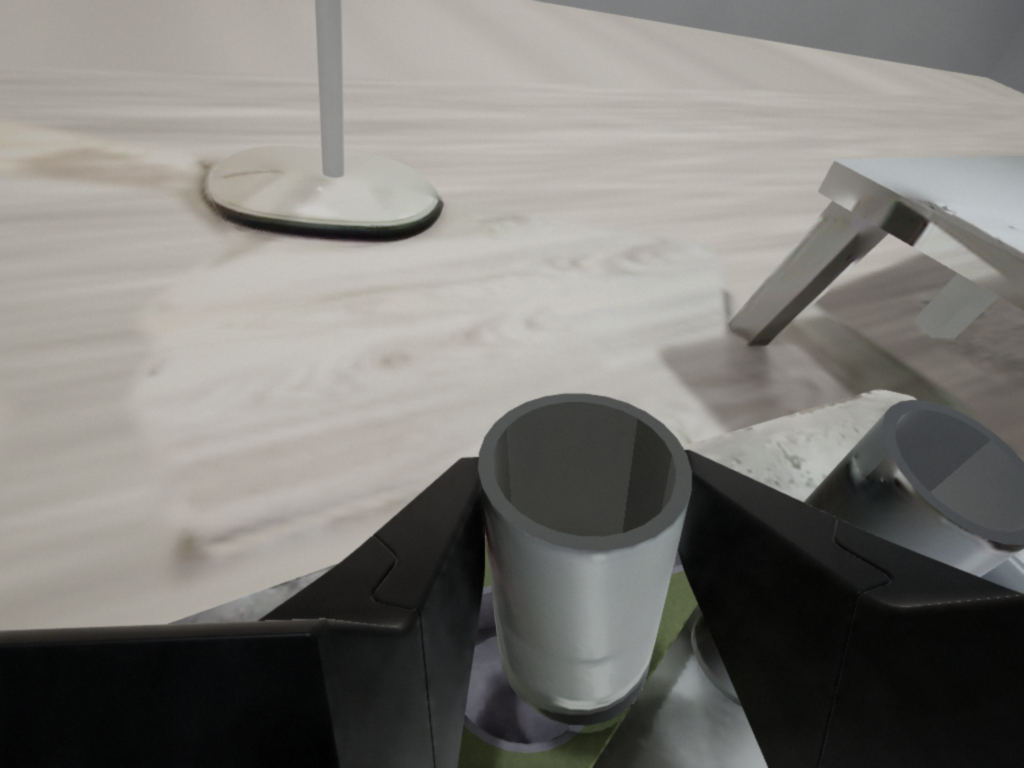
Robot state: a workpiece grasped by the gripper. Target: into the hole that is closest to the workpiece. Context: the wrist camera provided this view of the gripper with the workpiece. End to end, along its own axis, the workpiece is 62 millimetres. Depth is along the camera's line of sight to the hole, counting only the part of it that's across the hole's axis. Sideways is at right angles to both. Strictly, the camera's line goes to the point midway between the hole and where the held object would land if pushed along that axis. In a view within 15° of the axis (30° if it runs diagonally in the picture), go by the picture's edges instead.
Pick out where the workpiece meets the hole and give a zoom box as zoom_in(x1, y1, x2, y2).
zoom_in(340, 328, 780, 768)
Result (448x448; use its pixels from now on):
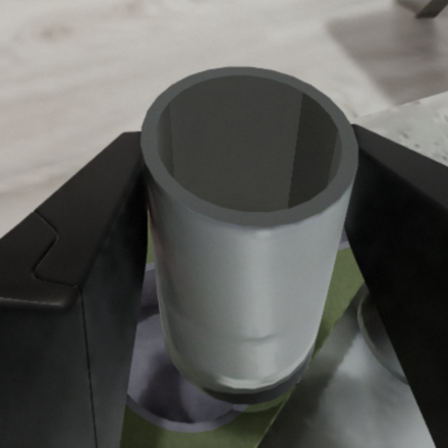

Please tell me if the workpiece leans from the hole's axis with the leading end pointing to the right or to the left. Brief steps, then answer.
Leading end at x=236, y=324
50 mm back along its center line: x=244, y=185
If it were straight, that would be at x=306, y=196
The difference has a component of 60.6 px to the left
At about 6.04 px/mm, that's 60.6 / 6.04 = 10.0 mm
Its upper end leans asin(10.0 / 50) = 12° that way, so its leading end points to the right
Answer: right

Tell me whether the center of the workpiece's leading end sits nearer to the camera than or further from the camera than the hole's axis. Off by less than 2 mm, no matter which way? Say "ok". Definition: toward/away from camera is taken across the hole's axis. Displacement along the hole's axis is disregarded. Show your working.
Leading end at x=236, y=324, hole at x=181, y=337
Gap along the axis ≈ 8.1 mm
Pushed straight in, it lands at x=228, y=339
Its miss has a component of 22.3 px further from the camera
Scale that way ≈ 4.16 px/mm
Offset = 22.3 / 4.16 = 5.4 mm
Answer: further
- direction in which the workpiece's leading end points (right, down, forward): [0.04, 0.76, 0.65]
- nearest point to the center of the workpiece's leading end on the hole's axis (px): x=187, y=322
